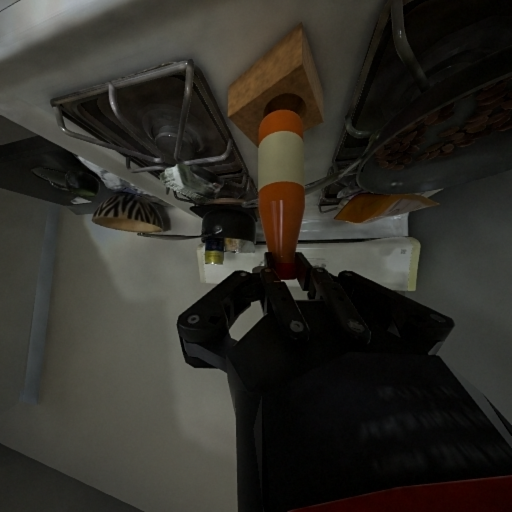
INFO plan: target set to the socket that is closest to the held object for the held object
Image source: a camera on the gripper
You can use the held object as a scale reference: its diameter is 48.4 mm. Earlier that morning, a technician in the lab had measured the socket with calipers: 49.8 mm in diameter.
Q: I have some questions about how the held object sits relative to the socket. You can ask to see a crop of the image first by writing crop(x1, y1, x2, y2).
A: crop(130, 0, 440, 310)
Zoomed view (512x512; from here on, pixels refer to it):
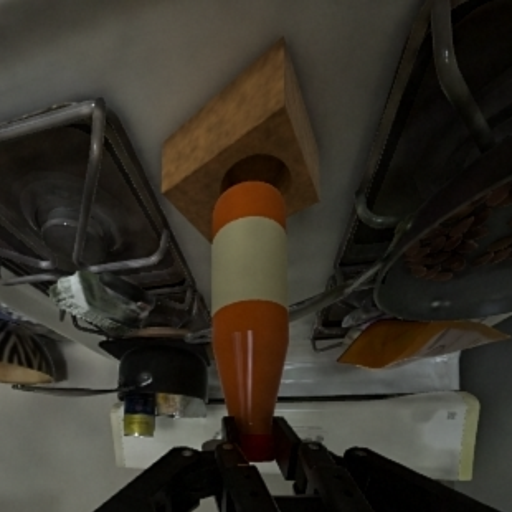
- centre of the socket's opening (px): [254, 191]
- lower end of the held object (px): [248, 212]
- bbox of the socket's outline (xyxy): [219, 153, 291, 219]
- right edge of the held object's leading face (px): [283, 207]
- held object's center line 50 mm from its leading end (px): [249, 283]
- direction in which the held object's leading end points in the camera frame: [0.00, -1.00, 0.10]
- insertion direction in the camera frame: [0.01, -1.00, 0.08]
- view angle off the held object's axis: 47.5°
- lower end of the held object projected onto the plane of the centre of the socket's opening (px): [248, 179]
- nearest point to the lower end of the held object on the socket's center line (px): [255, 222]

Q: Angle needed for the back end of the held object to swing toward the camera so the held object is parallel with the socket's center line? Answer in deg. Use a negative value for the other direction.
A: -0.7

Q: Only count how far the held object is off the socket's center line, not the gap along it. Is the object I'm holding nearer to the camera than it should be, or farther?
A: It's nearer than it should be.

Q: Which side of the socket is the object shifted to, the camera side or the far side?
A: The camera side, 9.3 mm.
